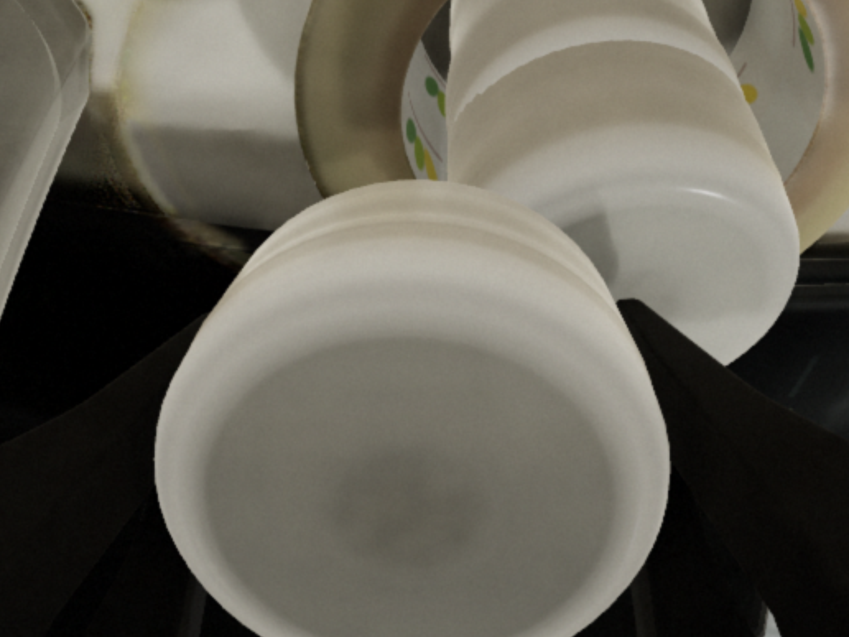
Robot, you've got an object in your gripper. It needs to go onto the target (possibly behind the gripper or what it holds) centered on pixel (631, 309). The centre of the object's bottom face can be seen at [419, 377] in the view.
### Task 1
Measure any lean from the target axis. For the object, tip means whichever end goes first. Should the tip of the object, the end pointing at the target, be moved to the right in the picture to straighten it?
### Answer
Yes
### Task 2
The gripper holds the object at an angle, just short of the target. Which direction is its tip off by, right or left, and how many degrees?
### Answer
Left, 3 degrees
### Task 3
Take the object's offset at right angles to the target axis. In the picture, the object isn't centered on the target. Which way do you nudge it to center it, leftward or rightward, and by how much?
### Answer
Rightward, 29.3 mm
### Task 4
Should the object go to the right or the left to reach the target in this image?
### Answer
The right
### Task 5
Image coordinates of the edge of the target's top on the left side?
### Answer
[457, 324]
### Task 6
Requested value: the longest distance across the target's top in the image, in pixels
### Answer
343 px
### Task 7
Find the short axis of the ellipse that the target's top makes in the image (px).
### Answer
220 px
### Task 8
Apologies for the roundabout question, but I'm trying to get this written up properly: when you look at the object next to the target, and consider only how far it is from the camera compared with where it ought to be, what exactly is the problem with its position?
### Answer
It's too close to the camera
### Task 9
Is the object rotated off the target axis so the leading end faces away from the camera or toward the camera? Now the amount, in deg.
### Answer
away, 27°
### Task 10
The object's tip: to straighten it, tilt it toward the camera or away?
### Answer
Toward, by 27°.
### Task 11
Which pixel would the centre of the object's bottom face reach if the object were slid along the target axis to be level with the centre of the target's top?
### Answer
[423, 305]
